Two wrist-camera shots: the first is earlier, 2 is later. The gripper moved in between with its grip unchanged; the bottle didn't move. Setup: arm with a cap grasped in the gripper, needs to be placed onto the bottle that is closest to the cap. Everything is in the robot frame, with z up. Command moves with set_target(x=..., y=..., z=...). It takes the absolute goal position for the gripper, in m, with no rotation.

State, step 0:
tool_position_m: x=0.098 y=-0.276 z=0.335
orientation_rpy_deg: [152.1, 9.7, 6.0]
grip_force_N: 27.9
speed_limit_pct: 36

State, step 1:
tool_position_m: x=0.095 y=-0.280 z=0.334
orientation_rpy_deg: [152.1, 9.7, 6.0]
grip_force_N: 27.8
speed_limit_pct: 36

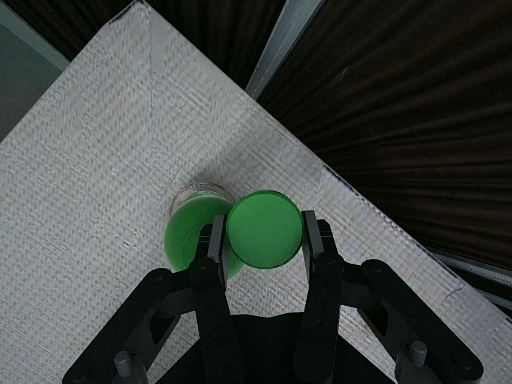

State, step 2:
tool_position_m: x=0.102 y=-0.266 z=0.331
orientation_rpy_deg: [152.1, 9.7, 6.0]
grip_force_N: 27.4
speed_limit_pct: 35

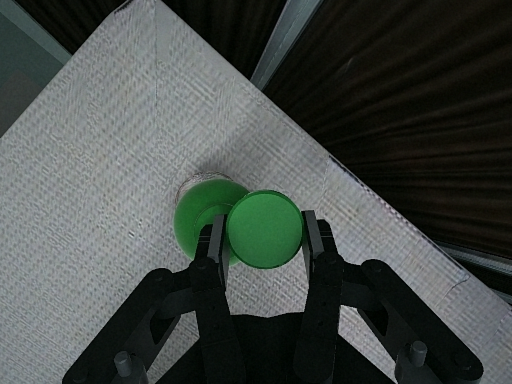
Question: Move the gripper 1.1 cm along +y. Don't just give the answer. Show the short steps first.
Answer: Now at x=0.102 y=-0.266 z=0.331
Move by x=0.000 y=0.011 z=0.000
x: 0.102 + 0.000 = 0.102
y: -0.266 + 0.011 = -0.255
z: 0.331 + 0.000 = 0.331
Answer: set_target(x=0.102, y=-0.255, z=0.331)

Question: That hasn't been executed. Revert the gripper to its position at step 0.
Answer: set_target(x=0.098, y=-0.276, z=0.335)
